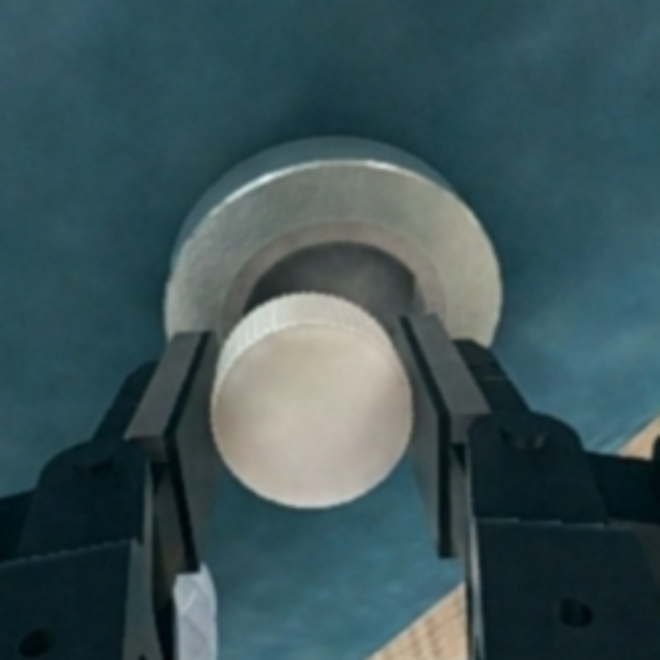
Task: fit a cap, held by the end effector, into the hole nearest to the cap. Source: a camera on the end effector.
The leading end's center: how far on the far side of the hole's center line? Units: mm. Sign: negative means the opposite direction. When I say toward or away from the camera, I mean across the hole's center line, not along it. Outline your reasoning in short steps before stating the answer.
Leading end at [307, 380], hole at [334, 325]
Gap along the axis ≈ 13.7 mm
Pushed straight in, it lands at [301, 338]
Its miss has a component of 6.9 px further from the camera
Scale that way ≈ 4.23 px/mm
Offset = 6.9 / 4.23 = 1.6 mm
=> 1.6
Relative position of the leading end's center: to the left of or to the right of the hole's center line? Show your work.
Leading end at [307, 380], hole at [334, 325]
Gap along the axis ≈ 13.7 mm
Pushed straight in, it lands at [301, 338]
Its miss has a component of 35.1 px to the left
Scale that way ≈ 5.1 px/mm
Offset = 35.1 / 5.1 = 6.9 mm
=> Left
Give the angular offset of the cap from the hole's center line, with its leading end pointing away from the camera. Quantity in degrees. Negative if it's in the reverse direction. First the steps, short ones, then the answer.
Leading end at [307, 380]
10 mm back along its center line: [310, 401]
If it were straight, that would be at [312, 417]
The difference has a component of 14.4 px nearer to the camera
At about 4.64 px/mm, that's 14.4 / 4.64 = 3.1 mm
Its tail end leans asin(3.1 / 10) = 18° that way, so its leading end points further from the camera
=> 18
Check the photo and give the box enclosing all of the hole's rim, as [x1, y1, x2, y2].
[241, 241, 425, 397]
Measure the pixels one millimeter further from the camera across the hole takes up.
4.3
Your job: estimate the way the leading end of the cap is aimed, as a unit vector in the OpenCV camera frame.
[-0.03, -0.24, 0.97]
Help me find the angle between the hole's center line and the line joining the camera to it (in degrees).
34
